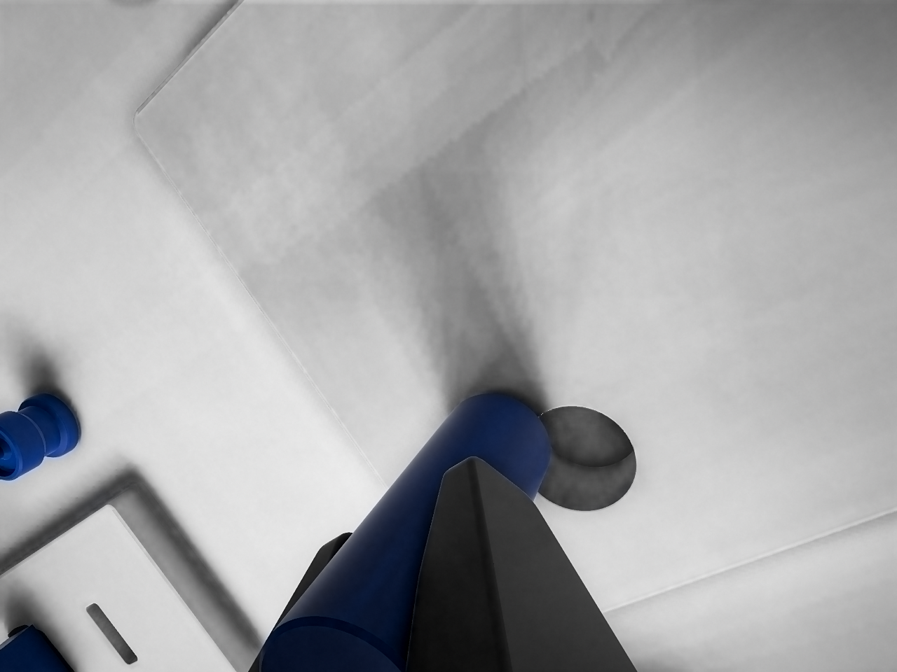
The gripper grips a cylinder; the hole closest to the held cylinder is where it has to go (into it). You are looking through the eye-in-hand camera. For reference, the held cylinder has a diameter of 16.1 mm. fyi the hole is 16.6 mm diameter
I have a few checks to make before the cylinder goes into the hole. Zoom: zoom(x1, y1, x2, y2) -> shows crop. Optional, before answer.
zoom(190, 152, 710, 672)
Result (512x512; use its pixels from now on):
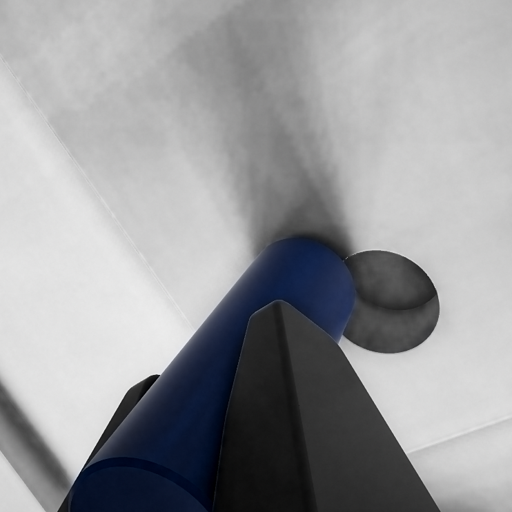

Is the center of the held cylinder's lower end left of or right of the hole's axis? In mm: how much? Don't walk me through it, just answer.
Left, 11.4 mm

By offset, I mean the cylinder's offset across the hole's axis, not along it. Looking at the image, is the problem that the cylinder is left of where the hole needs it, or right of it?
It's left of it.

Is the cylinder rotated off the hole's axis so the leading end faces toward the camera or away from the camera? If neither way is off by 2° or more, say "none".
none

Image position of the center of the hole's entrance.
(380, 303)

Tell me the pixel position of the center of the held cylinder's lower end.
(302, 287)

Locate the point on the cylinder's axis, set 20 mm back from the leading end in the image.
(259, 358)

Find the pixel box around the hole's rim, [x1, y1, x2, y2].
[325, 250, 438, 353]

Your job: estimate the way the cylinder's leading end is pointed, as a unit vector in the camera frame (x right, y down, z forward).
[0.33, -0.30, 0.90]

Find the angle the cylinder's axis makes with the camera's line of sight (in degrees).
30.5°

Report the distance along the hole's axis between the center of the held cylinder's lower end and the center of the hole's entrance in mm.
2.9 mm

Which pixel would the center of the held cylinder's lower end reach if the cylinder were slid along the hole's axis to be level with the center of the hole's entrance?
(307, 278)

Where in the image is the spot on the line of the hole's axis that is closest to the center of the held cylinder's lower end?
(377, 312)
